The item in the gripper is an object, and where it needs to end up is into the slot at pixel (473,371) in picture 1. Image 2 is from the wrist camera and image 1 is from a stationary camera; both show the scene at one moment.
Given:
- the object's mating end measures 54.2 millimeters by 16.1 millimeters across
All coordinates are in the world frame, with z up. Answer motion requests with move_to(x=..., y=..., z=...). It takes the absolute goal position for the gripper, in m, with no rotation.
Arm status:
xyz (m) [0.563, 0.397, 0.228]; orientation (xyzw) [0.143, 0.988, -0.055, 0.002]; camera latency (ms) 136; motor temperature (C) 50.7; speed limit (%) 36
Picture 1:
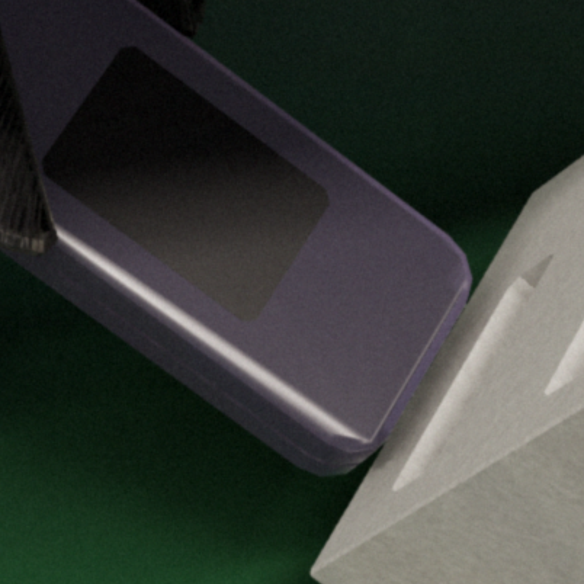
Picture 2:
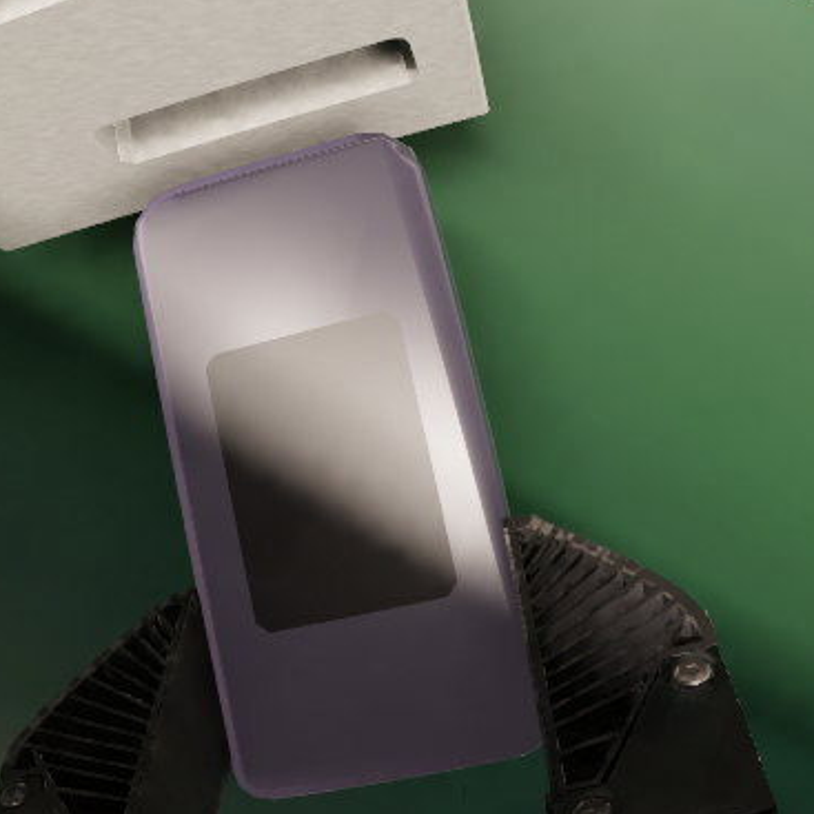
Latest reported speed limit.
36%
